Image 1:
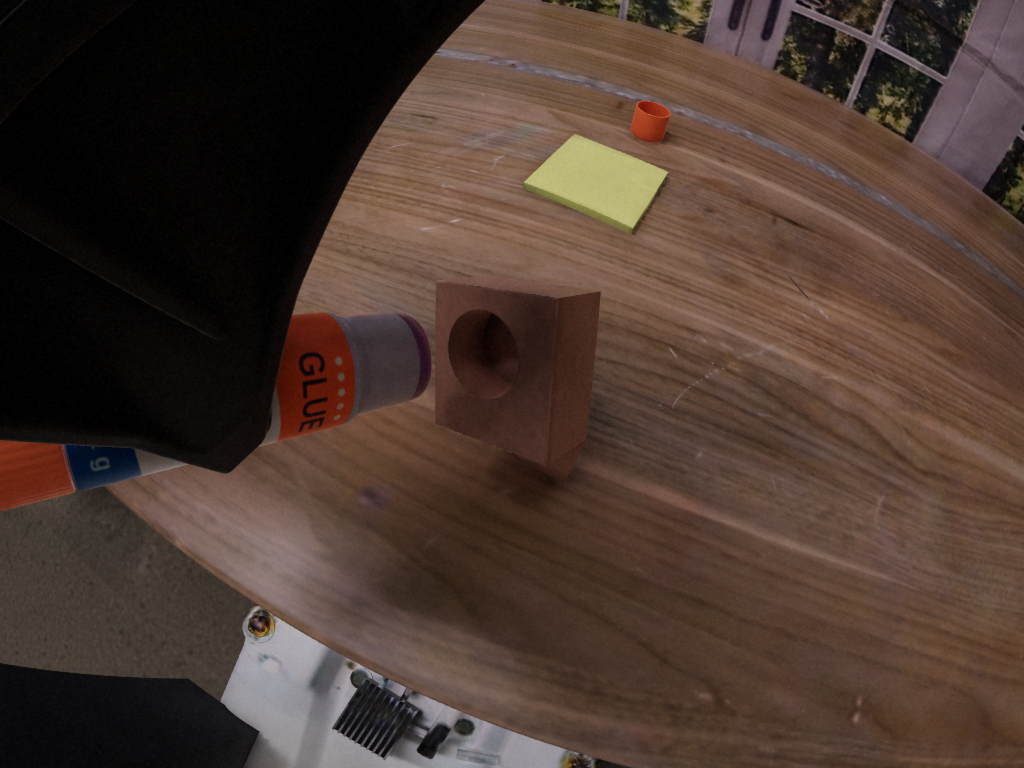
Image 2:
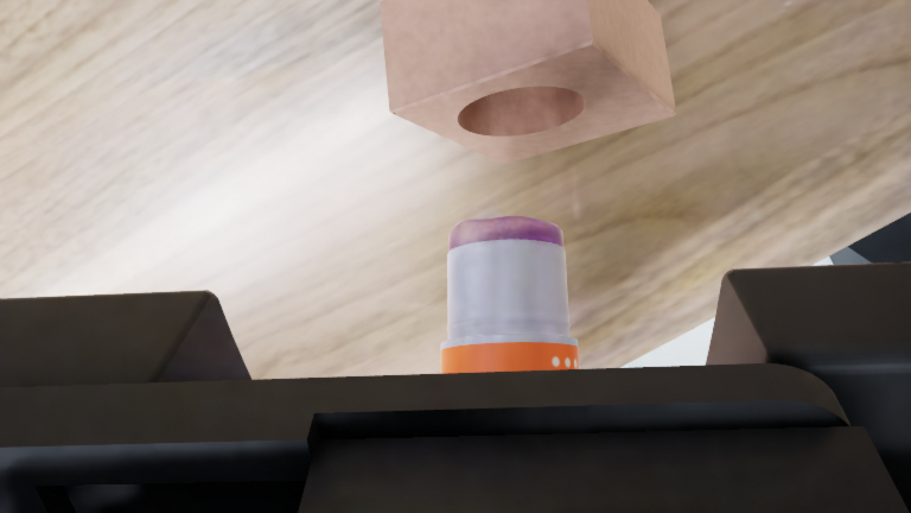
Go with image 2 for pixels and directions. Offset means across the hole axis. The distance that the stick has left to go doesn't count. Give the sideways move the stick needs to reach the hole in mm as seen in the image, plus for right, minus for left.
+6.3 mm

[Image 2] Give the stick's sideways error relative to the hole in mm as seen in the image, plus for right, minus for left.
-6.3 mm

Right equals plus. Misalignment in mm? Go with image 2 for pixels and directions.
-6.3 mm

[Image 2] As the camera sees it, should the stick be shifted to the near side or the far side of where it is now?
the far side

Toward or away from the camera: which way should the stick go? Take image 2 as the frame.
Away from the camera

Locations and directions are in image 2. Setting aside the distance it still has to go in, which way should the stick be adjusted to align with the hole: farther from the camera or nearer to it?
Farther

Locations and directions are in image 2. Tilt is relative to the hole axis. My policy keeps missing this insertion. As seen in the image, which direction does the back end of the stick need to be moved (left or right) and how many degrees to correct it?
Right, 5 degrees
